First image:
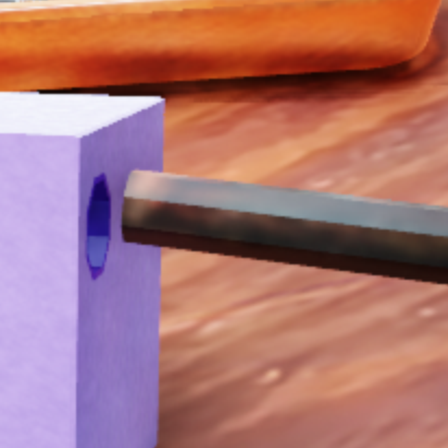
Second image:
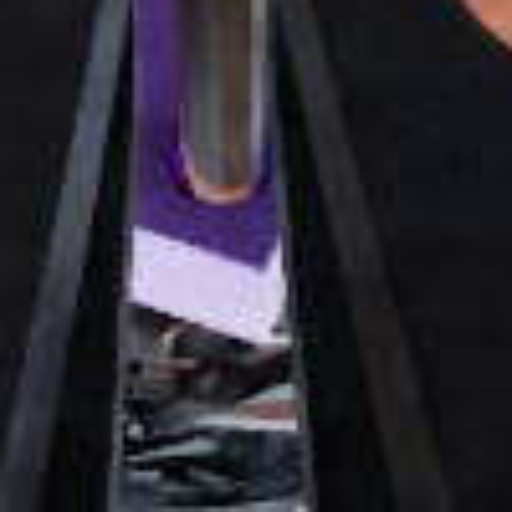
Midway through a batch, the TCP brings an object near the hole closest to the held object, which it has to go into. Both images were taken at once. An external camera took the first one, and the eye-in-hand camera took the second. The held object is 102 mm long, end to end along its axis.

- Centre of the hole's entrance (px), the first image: (98, 226)
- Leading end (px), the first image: (128, 205)
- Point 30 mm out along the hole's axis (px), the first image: (392, 243)
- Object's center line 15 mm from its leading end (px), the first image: (274, 223)
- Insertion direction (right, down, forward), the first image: [-0.94, -0.05, 0.33]
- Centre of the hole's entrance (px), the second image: (221, 157)
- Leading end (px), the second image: (223, 172)
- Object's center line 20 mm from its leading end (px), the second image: (220, 91)
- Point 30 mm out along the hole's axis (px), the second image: (214, 51)
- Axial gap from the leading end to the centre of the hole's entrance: 3 mm
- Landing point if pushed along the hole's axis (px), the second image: (224, 182)
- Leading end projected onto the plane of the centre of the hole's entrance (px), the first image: (96, 203)

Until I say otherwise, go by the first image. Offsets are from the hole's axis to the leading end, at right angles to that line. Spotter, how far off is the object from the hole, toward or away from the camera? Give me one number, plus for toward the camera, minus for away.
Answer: +2 mm

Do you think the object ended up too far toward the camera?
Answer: Yes

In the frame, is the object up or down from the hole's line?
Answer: It's up from the line in the frame.

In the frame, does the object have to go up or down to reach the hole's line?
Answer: It has to go down in the frame.

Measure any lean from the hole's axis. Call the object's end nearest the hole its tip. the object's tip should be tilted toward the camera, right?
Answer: no

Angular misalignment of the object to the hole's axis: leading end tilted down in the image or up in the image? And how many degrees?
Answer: 4° up

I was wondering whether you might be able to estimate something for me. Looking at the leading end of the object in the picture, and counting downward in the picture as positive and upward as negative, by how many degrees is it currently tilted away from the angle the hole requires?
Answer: -4°
